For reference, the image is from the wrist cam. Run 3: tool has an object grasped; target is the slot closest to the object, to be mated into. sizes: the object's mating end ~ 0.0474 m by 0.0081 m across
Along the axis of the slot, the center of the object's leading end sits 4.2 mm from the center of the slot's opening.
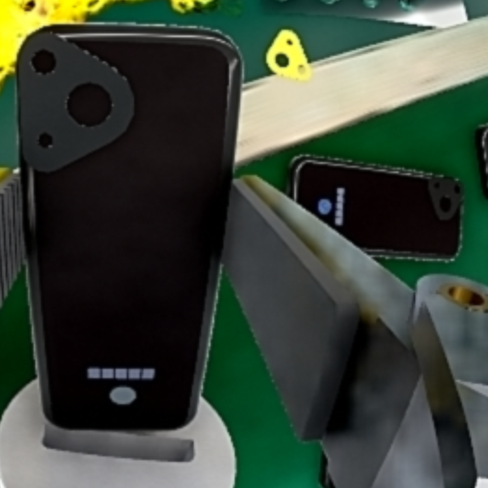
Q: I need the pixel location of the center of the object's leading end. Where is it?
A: x=119, y=425
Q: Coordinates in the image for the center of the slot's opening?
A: x=118, y=445
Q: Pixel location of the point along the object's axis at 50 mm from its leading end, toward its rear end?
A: x=122, y=294
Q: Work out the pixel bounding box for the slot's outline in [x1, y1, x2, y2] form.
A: [39, 423, 195, 463]
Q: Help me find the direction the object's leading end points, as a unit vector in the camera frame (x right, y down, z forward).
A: [-0.03, 0.89, 0.45]
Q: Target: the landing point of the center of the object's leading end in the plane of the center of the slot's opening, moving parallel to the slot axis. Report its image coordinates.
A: x=117, y=433
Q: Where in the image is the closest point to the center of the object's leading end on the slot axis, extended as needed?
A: x=120, y=437
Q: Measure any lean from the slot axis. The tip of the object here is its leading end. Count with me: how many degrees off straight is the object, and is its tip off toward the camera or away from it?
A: 3 degrees, toward the camera.
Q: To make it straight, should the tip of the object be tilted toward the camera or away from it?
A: The tip should be tilted 3° away from the camera.
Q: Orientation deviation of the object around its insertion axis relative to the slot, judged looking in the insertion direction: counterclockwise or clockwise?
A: counterclockwise
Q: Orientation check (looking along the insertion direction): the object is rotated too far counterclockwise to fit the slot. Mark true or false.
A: True
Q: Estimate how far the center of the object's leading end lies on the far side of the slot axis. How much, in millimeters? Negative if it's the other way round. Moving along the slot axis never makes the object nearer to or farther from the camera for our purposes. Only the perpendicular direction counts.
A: 4.6
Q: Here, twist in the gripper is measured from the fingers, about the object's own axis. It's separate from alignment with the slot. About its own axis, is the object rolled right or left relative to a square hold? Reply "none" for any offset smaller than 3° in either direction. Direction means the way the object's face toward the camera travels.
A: none
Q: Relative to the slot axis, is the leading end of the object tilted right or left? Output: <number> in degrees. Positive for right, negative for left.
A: 8
